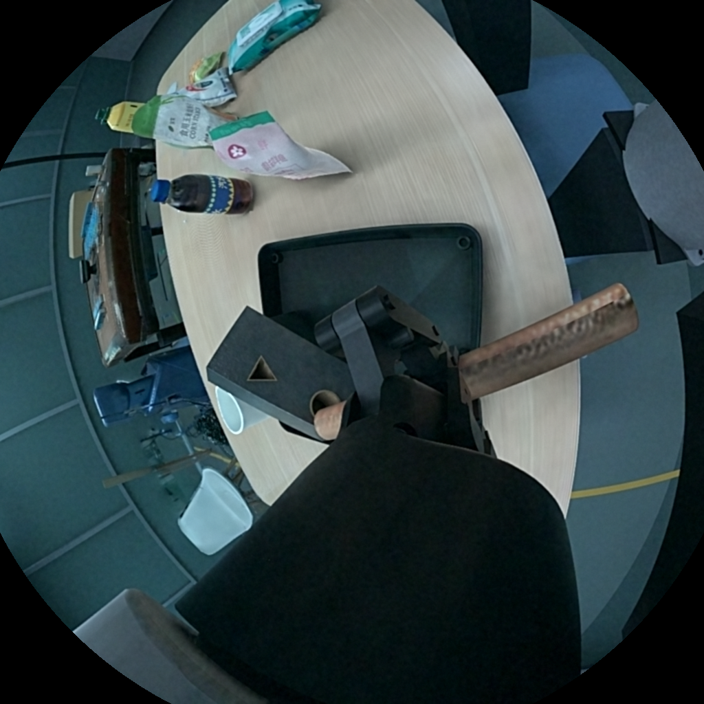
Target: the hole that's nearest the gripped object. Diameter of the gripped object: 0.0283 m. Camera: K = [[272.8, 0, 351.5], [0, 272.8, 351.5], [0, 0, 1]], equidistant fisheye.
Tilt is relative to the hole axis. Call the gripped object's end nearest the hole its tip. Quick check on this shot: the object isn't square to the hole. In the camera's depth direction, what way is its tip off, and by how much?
Toward the camera, 20°
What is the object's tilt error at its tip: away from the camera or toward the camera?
The tip is off by 20° toward the camera.
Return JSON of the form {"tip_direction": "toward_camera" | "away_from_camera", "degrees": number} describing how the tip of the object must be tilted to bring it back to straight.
{"tip_direction": "away_from_camera", "degrees": 20}
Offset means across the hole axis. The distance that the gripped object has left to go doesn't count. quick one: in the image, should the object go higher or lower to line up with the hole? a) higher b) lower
a
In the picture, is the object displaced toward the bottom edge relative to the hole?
Yes
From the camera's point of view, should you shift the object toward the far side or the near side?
The far side
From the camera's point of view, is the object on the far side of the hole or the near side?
The near side
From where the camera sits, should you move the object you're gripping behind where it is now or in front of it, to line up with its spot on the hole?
Behind
